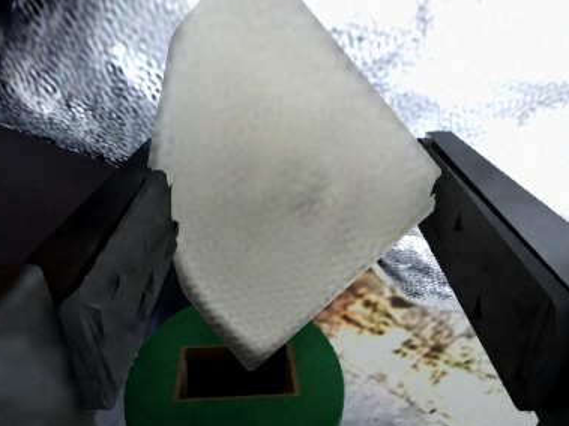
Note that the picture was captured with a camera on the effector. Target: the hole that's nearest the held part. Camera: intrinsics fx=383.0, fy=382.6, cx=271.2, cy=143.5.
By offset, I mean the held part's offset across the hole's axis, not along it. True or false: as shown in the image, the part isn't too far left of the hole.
True
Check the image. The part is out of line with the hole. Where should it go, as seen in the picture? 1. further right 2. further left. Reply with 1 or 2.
2
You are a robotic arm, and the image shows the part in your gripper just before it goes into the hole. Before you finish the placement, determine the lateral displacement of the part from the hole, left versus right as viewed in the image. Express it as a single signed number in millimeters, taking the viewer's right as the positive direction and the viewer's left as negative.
+3.3 mm
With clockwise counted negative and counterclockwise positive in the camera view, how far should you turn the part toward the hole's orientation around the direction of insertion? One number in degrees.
+7°
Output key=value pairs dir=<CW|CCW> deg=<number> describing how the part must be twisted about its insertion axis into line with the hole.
dir=CCW deg=7
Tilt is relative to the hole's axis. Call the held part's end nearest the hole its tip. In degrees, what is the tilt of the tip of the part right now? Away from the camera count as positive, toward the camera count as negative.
+3°
